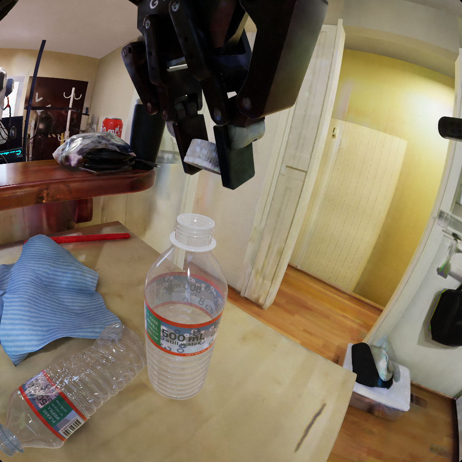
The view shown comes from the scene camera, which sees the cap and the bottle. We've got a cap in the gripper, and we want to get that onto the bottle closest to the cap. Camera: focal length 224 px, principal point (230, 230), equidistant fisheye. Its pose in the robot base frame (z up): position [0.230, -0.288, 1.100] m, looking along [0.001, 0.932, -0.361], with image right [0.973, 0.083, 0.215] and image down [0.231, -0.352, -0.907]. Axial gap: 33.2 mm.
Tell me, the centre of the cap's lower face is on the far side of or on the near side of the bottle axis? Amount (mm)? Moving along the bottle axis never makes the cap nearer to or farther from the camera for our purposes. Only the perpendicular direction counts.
far side, 1.5 mm

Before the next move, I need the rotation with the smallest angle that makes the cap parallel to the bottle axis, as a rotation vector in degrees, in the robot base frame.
[12, -7, 0]

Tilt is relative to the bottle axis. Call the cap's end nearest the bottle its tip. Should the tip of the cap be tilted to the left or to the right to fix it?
The tip should be tilted to the right.

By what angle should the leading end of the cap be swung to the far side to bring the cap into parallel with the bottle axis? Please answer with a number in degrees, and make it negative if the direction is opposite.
10

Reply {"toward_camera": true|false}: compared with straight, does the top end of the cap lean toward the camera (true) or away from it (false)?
{"toward_camera": false}

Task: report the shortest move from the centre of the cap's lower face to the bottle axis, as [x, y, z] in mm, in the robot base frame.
[-0.3, -1.6, 0.0]

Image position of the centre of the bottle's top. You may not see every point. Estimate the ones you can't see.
(196, 219)

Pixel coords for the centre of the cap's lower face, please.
(206, 169)

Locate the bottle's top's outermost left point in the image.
(177, 216)

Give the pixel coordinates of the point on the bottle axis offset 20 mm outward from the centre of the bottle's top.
(201, 190)

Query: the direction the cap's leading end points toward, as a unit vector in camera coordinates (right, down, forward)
[-0.35, 0.92, 0.16]

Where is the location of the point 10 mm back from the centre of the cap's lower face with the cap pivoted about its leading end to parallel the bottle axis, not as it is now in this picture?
(209, 153)

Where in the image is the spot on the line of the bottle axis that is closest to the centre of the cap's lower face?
(205, 169)
